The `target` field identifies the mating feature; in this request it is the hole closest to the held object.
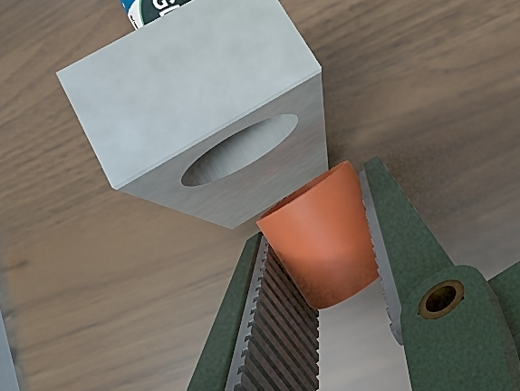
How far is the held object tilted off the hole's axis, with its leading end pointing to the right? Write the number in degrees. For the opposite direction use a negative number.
-2
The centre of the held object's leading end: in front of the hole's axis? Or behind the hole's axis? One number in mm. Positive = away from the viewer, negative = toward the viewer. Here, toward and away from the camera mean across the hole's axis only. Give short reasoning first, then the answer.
Leading end at (302, 190), hole at (241, 151)
Gap along the axis ≈ 10.9 mm
Pushed straight in, it lands at (280, 153)
Its miss has a component of 21.2 px away from the viewer
Scale that way ≈ 1.0 px/mm
Offset = 21.2 / 1.0 = 21.2 mm
Answer: +21.2
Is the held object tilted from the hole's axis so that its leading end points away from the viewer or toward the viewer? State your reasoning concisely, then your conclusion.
If it were straight, the held object would be seen about 82° from end-on
It's seen about 93° from end-on
Its back end leans 93 - 82 = 11° away from the viewer, so its leading end points toward the viewer
Answer: toward
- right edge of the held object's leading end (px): (347, 160)
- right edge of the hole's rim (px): (298, 118)
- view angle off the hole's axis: 75°
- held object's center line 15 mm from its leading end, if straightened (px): (333, 243)
